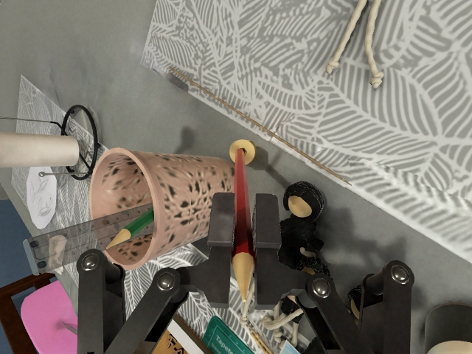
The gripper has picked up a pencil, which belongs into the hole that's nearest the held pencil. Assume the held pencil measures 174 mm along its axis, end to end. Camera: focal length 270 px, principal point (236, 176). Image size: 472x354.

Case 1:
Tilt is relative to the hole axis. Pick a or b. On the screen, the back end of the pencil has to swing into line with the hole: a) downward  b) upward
b
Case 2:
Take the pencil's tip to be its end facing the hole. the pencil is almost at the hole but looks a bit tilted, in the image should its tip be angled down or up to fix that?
its tip should be angled down.
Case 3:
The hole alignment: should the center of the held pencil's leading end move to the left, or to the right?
right
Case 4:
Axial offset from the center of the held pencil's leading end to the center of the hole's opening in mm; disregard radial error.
Hard to tell from nearly end-on: roughly 0 to 10 mm. A side view would help.
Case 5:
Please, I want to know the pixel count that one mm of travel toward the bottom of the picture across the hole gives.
1.1
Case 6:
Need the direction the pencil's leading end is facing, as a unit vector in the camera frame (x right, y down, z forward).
[0.01, -0.30, 0.95]
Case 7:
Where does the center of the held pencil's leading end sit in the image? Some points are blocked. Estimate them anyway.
(239, 152)
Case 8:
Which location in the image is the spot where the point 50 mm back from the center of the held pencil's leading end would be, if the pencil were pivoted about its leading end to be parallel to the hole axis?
(243, 154)
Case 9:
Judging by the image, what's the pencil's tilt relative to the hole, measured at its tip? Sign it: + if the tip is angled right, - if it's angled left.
2.1°
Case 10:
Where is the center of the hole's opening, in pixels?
(242, 152)
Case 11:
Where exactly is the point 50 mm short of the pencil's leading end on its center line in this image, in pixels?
(240, 167)
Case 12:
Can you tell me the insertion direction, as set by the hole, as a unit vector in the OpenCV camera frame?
[-0.03, -0.13, 0.99]
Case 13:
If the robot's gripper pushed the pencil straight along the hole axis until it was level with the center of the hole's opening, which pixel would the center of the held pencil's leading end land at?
(239, 152)
